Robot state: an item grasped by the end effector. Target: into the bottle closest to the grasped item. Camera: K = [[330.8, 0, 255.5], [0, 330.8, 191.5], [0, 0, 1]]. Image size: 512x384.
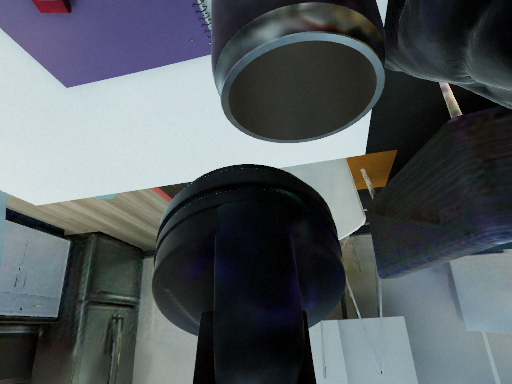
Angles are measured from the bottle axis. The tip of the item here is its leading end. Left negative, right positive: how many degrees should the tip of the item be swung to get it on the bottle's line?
3°
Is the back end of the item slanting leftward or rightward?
It slants rightward.
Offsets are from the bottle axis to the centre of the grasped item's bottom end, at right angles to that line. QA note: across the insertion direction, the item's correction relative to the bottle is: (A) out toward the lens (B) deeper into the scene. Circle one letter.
A
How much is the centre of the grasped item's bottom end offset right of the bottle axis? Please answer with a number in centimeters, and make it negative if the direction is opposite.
-3.1
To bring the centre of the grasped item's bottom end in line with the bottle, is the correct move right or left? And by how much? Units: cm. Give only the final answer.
3.1 cm right
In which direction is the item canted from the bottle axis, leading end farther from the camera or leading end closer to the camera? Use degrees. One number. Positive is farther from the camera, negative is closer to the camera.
+27
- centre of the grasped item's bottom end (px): [247, 225]
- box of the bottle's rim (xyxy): [228, 40, 377, 140]
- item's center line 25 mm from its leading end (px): [249, 268]
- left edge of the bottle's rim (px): [228, 107]
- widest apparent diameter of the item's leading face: 150 px
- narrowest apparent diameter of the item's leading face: 107 px
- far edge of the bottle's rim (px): [299, 139]
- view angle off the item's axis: 45 degrees
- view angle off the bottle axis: 52 degrees
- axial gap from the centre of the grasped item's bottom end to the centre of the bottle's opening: 5.5 cm
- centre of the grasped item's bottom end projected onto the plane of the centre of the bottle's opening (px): [242, 126]
